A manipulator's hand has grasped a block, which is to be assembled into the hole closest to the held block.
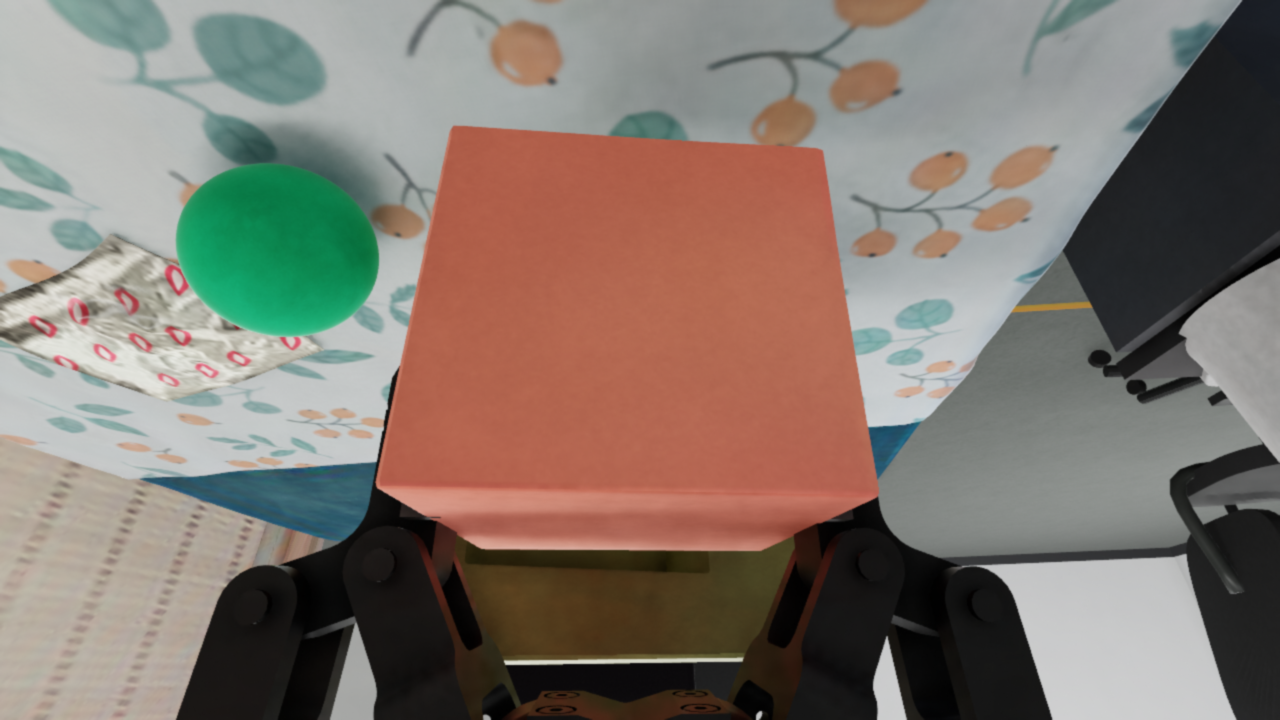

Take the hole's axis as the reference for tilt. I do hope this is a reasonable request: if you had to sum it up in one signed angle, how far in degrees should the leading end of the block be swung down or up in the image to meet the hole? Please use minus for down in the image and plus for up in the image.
-5°
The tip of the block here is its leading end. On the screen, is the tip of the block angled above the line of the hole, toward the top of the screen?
Yes
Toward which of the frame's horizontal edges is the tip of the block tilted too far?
Toward the top edge
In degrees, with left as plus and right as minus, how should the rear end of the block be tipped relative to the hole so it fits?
-16°
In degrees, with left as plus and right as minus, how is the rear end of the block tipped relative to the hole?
+16°
